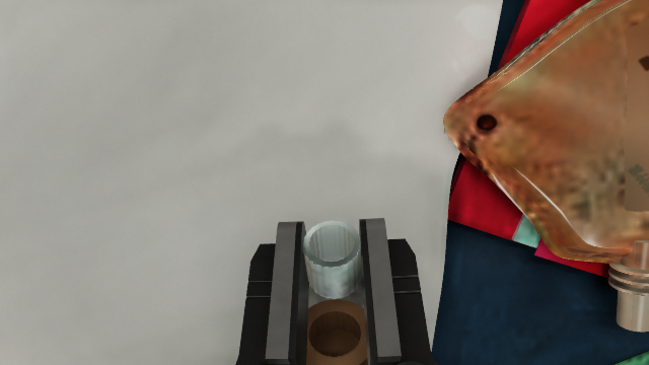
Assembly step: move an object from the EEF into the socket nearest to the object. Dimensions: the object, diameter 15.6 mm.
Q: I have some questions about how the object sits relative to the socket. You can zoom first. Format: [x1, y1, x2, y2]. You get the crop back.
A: [210, 135, 440, 365]
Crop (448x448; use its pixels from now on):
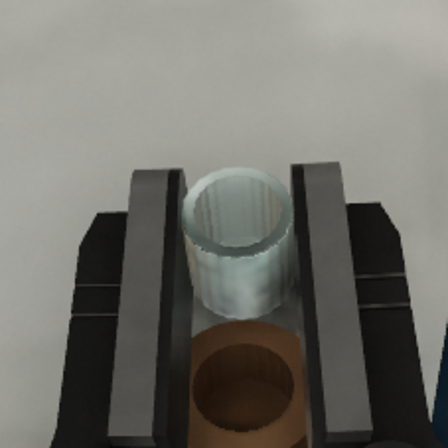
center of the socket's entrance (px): (242, 385)
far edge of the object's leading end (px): (238, 231)
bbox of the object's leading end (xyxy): [190, 231, 295, 322]
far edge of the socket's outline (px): (238, 343)
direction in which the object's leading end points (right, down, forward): [0.07, 0.69, 0.72]
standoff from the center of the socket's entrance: 21.0 mm
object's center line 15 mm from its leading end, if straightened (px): (235, 202)
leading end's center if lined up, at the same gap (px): (233, 298)
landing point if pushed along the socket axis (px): (251, 362)

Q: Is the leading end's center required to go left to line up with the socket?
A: yes

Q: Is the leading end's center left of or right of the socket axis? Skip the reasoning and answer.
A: right

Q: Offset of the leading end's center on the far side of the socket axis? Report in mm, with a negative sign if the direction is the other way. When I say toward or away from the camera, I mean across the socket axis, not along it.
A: 4.3

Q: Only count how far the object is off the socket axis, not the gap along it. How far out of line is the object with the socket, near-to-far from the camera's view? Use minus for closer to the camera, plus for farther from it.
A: +4.3 mm

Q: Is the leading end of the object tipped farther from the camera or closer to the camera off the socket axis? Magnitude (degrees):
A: farther, 10°
